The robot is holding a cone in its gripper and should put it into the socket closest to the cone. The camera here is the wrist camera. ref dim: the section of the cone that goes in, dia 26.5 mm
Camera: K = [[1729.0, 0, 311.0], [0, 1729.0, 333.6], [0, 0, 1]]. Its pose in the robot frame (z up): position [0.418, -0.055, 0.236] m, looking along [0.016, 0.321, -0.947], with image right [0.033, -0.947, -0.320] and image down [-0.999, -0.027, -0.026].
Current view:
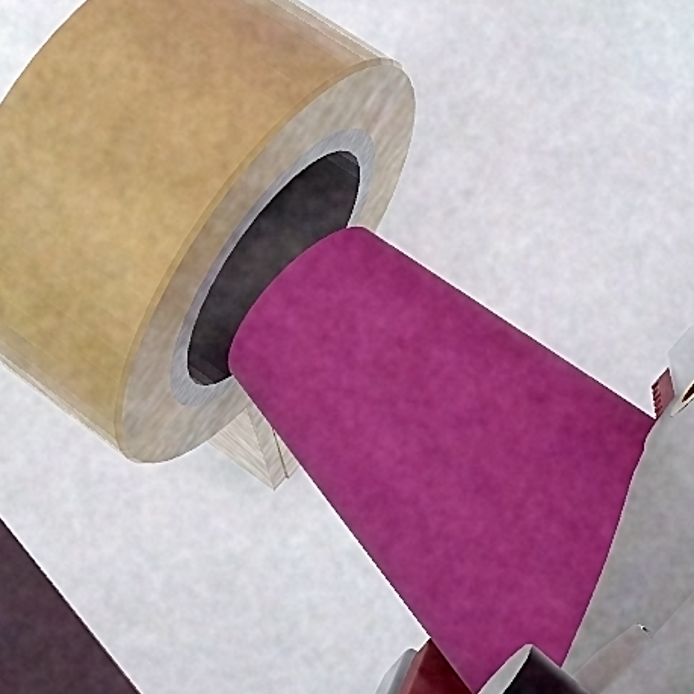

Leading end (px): (301, 303)
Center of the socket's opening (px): (276, 270)
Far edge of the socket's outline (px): (309, 293)
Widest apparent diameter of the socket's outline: 277 px
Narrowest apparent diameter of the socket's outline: 89 px
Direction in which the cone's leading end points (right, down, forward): [-0.69, -0.64, 0.34]
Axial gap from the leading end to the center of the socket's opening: 5 mm
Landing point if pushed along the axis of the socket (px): (264, 278)
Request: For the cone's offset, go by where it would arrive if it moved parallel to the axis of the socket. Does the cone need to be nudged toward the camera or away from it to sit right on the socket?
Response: Away from it
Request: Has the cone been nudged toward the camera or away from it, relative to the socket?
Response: Toward it
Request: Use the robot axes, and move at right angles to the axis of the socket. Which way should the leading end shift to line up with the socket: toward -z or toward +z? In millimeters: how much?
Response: 2 mm -z
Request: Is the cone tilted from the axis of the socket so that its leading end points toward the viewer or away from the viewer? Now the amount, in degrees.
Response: 3.7° away
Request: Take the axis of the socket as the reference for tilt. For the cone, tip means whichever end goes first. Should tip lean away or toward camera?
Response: toward
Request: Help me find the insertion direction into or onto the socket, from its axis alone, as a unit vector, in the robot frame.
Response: [0.52, 0.85, 0.00]
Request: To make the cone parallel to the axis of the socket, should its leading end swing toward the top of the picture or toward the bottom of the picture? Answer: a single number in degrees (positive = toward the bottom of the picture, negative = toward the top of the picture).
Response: 7.7
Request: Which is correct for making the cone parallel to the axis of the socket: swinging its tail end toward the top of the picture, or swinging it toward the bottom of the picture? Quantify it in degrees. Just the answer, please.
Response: 7.7° up
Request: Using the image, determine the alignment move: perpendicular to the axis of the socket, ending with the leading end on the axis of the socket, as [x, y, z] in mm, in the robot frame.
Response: [1.0, -0.6, -2.0]
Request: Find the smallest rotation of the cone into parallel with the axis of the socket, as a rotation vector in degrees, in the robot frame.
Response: [4, -3, 7]
